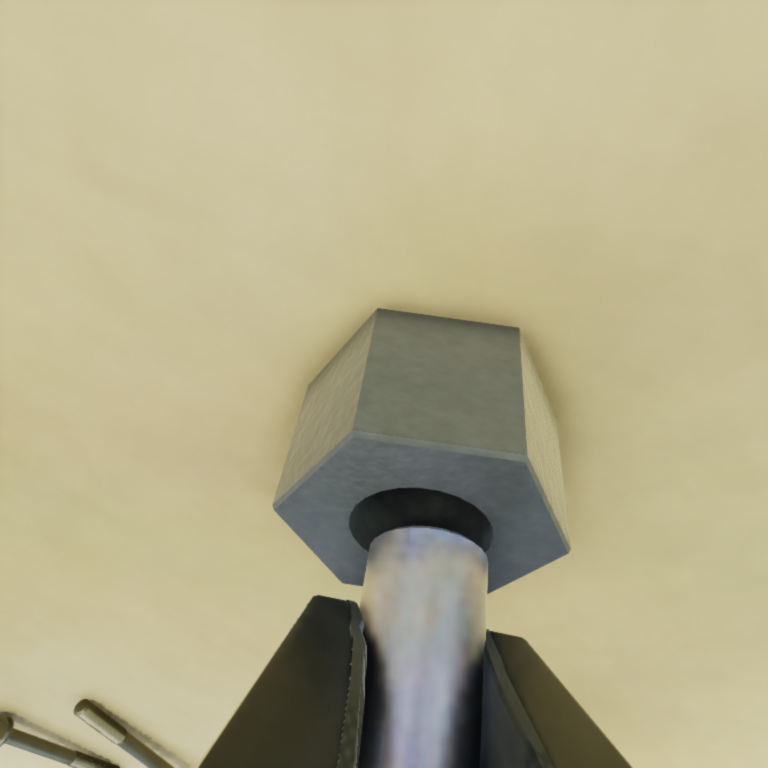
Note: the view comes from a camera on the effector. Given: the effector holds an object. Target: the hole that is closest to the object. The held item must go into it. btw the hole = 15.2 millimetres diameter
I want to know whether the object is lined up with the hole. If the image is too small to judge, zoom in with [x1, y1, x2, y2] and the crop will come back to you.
[310, 378, 700, 768]
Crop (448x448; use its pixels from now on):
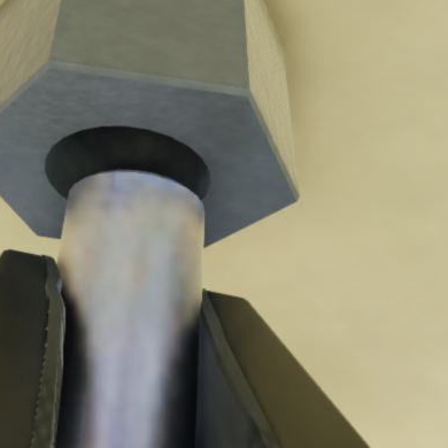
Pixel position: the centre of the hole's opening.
[126, 176]
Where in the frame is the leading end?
[136, 199]
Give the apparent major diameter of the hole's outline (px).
167
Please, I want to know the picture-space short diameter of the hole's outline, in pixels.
92
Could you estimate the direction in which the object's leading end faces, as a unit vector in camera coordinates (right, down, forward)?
[0.14, -0.74, 0.66]
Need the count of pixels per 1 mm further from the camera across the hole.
6.1
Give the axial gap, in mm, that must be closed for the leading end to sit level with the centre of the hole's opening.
2 mm
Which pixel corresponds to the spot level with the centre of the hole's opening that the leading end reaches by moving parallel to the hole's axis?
[137, 177]
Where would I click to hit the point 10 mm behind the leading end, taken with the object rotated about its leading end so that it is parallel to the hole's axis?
[127, 311]
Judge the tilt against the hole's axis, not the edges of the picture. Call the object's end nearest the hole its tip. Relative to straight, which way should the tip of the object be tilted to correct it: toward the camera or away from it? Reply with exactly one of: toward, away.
away
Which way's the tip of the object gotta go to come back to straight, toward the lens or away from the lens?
Away
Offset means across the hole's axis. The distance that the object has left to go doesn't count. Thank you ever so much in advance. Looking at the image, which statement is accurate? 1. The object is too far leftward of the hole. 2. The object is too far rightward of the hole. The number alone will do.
2
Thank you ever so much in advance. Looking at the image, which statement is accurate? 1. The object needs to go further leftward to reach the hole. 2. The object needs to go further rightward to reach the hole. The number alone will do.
1
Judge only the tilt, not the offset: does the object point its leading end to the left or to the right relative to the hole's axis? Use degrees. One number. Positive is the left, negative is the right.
-1
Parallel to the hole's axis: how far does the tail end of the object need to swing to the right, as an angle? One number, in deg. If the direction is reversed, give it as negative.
1
